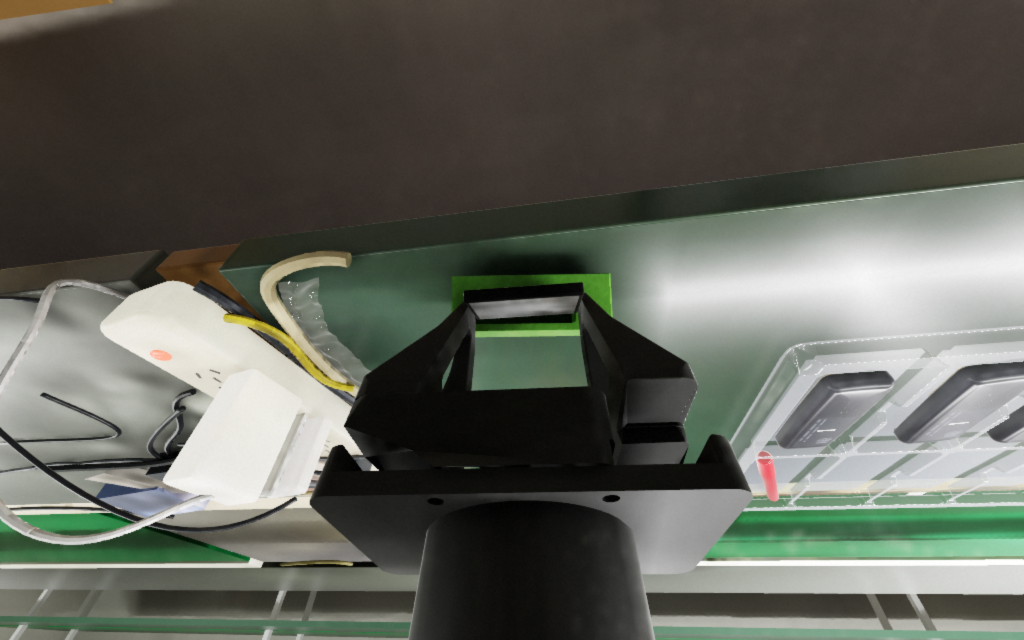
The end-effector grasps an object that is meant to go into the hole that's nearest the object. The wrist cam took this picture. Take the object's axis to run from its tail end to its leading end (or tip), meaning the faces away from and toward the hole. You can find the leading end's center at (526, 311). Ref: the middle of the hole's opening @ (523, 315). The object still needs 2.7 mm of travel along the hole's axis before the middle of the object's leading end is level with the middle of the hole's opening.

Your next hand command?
Tilt the object's tail end 3° right and 4° down in the image, pivoting on its leading end. Turn it 2° clockwise, as seen from its tail end. Move the object 1.7 mm left and 1.4 mm down in the image. Then slide it straight in.
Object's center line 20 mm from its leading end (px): (524, 300)
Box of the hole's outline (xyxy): [470, 305, 576, 324]
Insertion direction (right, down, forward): [0.02, 0.16, 0.99]
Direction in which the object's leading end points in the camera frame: [0.08, 0.22, 0.97]
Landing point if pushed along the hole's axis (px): (526, 312)
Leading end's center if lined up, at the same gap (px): (523, 314)
